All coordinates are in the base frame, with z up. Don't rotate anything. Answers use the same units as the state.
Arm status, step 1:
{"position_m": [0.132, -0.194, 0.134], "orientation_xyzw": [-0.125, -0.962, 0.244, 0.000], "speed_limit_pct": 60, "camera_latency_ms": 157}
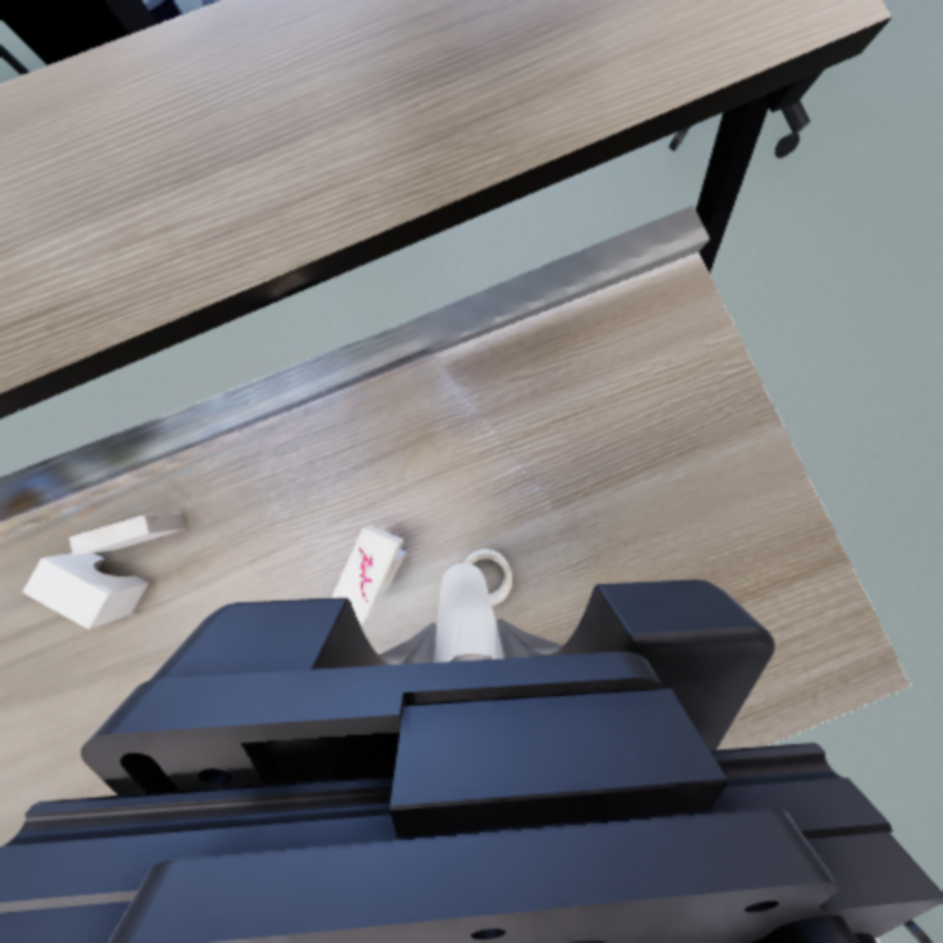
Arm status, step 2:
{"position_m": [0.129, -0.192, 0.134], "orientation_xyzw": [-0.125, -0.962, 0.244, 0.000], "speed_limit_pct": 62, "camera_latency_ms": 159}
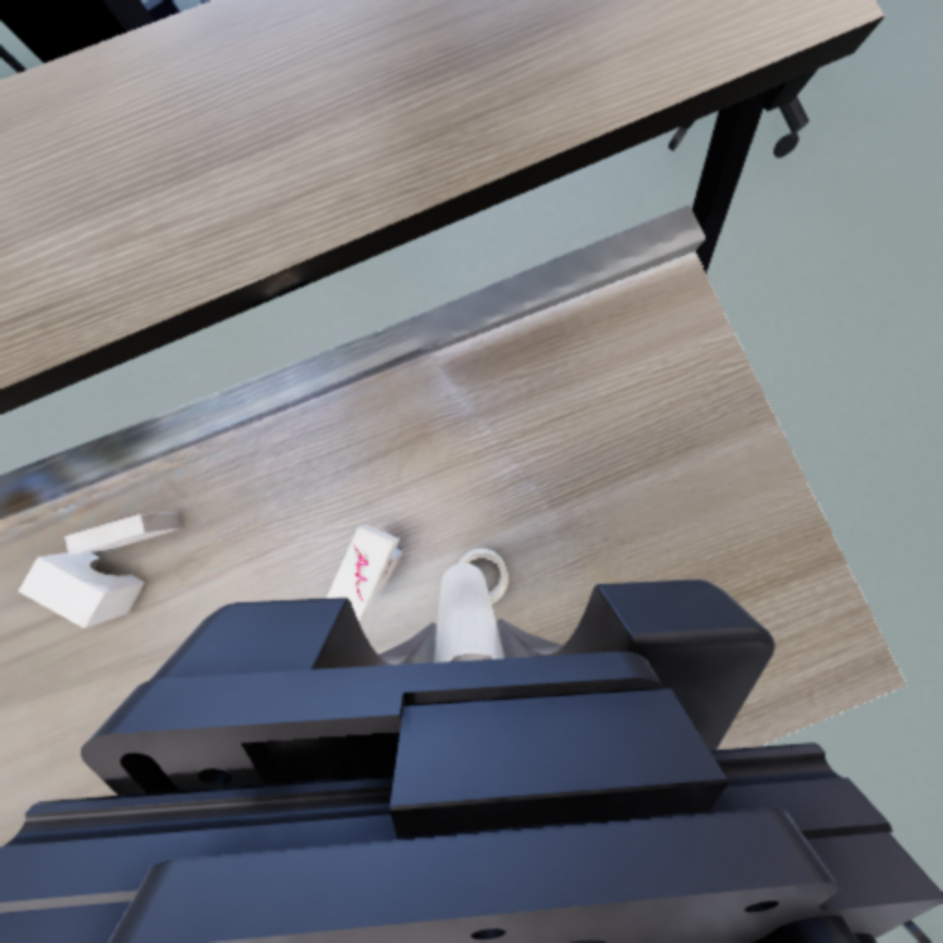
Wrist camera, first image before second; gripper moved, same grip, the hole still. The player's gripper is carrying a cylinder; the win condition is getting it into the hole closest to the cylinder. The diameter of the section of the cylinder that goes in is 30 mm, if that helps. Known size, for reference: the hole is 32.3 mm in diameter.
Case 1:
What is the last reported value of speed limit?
62%

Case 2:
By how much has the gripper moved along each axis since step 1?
[-0.003, 0.002, 0.000]
